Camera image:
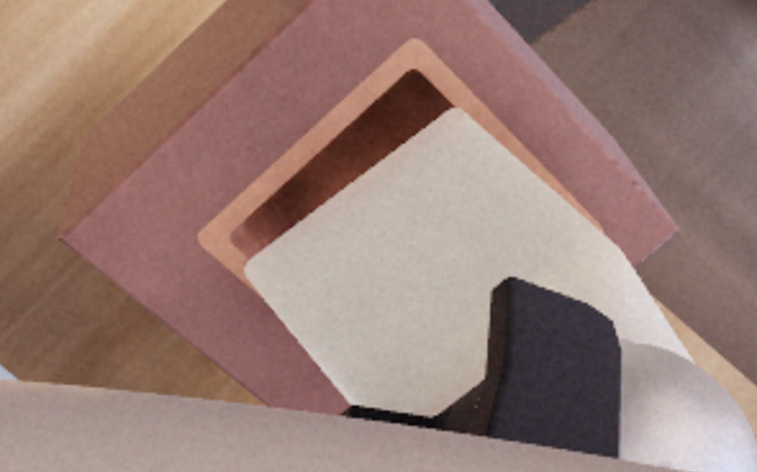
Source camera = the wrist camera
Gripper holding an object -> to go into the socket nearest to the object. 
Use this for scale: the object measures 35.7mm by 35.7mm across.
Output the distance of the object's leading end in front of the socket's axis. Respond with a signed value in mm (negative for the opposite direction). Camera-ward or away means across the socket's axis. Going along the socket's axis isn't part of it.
-0.2
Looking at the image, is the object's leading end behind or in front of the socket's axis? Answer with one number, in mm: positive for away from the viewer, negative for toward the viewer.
0.2
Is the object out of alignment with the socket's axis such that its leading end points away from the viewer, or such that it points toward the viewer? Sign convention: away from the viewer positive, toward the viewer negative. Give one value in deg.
5.9
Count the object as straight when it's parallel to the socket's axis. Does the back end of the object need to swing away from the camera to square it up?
Yes
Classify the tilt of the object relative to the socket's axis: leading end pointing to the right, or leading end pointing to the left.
left
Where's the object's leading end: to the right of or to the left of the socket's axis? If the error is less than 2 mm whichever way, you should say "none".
none
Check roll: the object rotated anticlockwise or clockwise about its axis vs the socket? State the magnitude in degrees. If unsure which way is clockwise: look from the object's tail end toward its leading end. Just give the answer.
clockwise, 9.6°
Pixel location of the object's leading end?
[420, 280]
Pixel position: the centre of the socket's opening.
[406, 236]
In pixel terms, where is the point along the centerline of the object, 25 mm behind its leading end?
[478, 339]
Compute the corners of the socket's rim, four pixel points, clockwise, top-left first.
[224, 238], [413, 64], [579, 233], [400, 390]
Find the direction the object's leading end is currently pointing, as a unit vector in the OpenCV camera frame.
[-0.35, -0.28, 0.89]
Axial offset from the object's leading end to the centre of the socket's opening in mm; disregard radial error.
14.7 mm
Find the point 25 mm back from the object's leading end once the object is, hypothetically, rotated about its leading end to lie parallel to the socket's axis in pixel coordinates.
[446, 370]
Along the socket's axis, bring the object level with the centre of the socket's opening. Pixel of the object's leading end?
[408, 237]
